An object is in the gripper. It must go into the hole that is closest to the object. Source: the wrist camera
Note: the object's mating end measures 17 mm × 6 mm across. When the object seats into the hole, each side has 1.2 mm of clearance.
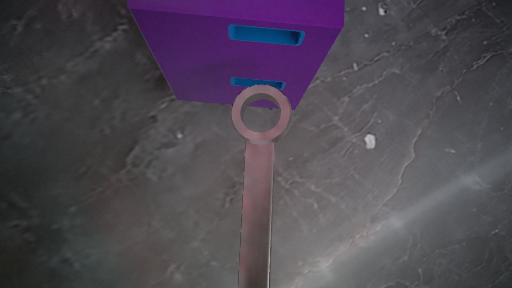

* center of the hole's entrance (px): (265, 35)
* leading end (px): (262, 86)
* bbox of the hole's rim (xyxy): [232, 25, 301, 44]
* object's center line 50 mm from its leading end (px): (255, 269)
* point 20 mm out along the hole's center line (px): (260, 102)
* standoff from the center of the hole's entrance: 14.6 mm
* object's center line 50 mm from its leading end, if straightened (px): (248, 269)
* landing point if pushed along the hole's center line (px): (266, 38)
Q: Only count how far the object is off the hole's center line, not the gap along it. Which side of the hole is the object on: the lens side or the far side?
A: the far side
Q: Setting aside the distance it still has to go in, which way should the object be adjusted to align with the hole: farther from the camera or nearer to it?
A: Nearer
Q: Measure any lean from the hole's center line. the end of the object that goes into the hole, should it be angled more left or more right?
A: right
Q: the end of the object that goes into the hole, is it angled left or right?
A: left
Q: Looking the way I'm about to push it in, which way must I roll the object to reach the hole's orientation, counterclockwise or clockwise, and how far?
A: Clockwise, 9°.
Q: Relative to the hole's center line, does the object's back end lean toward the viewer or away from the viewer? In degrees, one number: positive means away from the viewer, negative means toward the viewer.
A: 0
